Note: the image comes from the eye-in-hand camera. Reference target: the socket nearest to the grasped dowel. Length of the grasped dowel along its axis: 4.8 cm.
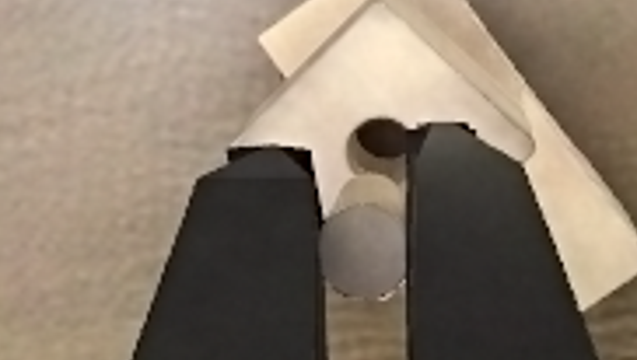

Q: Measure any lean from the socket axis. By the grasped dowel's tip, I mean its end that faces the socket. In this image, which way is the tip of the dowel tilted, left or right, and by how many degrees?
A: Left, 2 degrees
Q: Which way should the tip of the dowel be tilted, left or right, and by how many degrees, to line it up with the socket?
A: Right, 2 degrees
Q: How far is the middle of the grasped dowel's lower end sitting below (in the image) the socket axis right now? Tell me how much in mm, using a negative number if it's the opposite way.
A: 6.4
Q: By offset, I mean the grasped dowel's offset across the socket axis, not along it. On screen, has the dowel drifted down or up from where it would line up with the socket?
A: Down
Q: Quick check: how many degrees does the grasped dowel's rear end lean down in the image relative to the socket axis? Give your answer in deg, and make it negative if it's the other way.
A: -9
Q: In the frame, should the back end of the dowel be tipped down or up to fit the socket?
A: down
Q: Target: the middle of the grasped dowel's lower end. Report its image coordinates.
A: [370, 209]
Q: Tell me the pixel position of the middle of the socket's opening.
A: [381, 153]
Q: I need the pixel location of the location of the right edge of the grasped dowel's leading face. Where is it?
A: [406, 210]
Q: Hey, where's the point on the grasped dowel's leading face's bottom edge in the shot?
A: [370, 246]
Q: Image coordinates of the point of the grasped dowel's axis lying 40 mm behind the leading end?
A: [364, 243]
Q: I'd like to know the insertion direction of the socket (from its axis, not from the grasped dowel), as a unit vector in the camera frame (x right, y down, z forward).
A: [0.12, 0.01, 0.99]
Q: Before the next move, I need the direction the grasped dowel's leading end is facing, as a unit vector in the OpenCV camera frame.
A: [0.10, 0.17, 0.98]
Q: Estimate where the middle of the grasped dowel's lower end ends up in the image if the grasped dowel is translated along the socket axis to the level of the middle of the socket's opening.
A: [371, 201]
